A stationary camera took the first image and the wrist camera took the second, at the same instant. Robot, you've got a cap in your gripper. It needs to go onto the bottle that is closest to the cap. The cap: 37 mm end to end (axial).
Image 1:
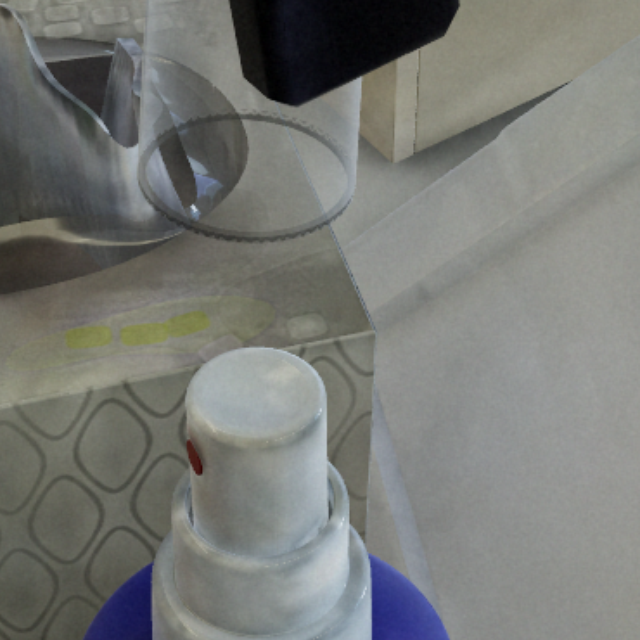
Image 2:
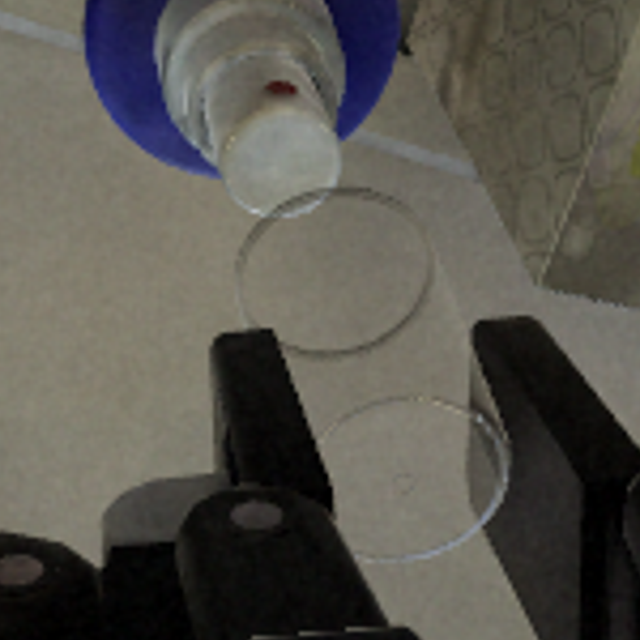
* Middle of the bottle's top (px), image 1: (255, 392)
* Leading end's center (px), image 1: (246, 177)
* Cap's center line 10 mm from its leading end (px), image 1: (251, 98)
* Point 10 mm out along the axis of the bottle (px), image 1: (253, 329)
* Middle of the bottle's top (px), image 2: (281, 164)
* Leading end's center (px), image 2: (334, 274)
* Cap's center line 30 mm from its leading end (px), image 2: (388, 438)
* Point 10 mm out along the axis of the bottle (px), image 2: (290, 195)
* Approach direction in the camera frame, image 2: [0.00, -0.39, 0.92]
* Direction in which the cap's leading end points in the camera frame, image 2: [-0.04, -0.48, 0.88]
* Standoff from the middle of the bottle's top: 30 mm
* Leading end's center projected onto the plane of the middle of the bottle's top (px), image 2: (302, 173)
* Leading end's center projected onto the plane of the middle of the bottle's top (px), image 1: (253, 373)
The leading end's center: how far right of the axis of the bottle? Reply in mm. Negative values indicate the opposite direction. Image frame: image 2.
2
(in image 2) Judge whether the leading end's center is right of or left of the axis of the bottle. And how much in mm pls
Right, 2 mm
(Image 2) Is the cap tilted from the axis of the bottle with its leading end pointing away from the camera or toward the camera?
Toward
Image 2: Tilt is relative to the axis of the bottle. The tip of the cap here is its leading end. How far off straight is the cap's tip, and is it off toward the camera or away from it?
6°, toward the camera
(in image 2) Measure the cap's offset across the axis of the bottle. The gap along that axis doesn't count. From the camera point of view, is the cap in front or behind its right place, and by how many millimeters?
Behind, 2 mm
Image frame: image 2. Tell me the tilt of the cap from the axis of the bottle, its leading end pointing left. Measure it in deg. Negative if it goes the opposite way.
0
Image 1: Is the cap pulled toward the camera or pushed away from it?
pushed
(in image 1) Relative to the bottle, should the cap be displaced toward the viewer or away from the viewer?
Toward the viewer
